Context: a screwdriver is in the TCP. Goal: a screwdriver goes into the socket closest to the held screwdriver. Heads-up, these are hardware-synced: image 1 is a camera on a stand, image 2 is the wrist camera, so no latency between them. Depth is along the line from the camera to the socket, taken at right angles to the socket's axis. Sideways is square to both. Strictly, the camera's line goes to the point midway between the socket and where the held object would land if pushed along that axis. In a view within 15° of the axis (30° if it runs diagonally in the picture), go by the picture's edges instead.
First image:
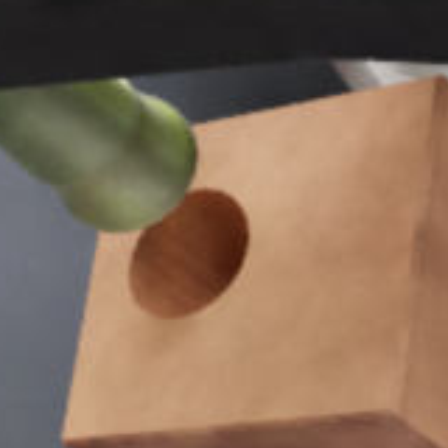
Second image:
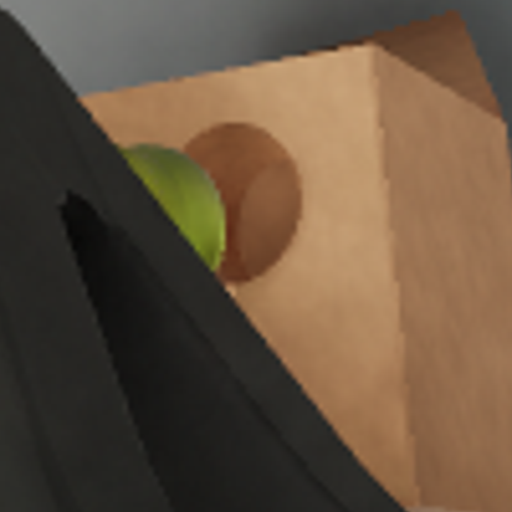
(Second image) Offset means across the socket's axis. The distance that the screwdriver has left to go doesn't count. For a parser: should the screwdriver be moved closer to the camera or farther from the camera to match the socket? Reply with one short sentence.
It should be moved farther from the camera.

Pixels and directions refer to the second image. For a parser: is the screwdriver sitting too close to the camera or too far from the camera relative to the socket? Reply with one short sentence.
It is too close to the camera.

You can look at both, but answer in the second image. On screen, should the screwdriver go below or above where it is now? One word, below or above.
above

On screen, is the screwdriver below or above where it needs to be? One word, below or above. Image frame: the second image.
below

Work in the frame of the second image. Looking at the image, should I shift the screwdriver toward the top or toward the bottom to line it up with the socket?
Shift it toward the top of the image.
